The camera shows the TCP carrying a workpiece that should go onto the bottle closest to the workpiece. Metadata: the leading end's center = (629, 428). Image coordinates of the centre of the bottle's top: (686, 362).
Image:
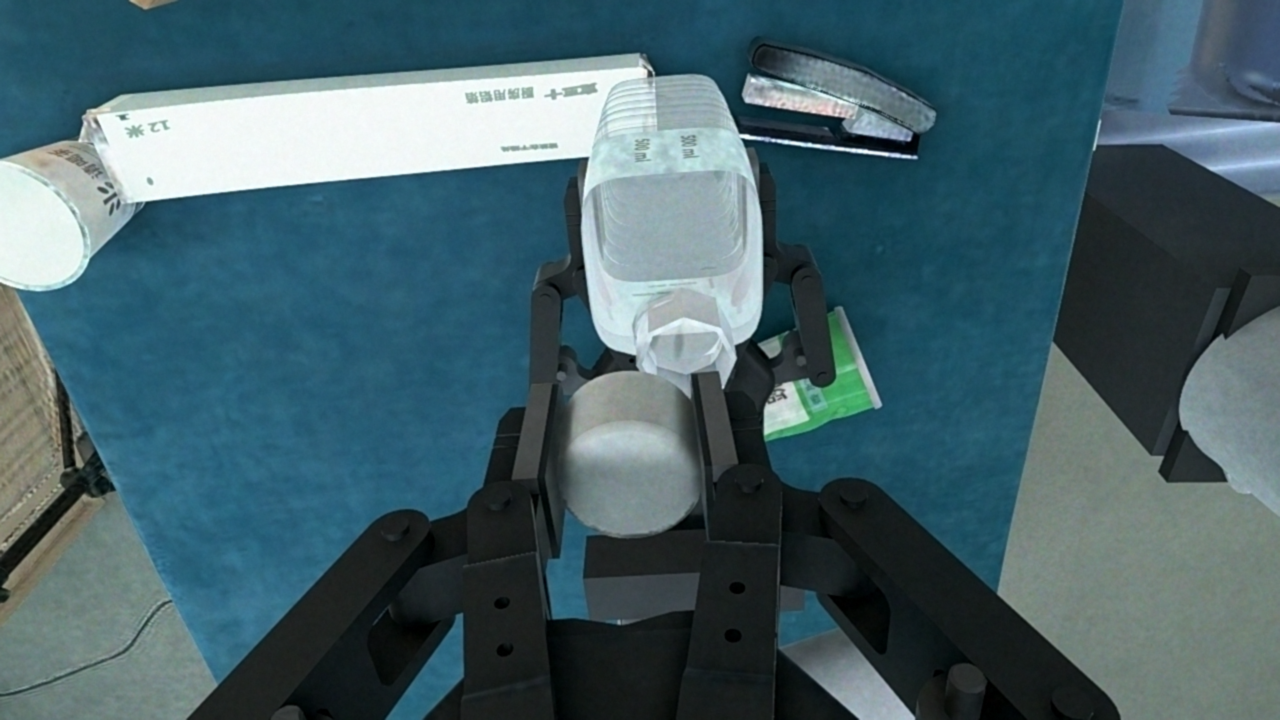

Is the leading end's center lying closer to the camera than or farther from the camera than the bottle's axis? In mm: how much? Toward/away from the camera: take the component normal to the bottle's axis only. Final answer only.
farther, 0.6 mm
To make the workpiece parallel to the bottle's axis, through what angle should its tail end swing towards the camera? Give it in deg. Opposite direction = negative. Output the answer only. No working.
0.1
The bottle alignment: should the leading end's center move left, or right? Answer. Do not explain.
right
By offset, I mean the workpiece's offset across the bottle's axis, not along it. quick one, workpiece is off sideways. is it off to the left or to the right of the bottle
to the left
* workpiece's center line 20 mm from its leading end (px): (629, 483)
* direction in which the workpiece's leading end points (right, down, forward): [-0.01, -0.52, 0.86]
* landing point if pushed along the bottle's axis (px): (631, 365)
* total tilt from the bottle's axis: 0.9 deg
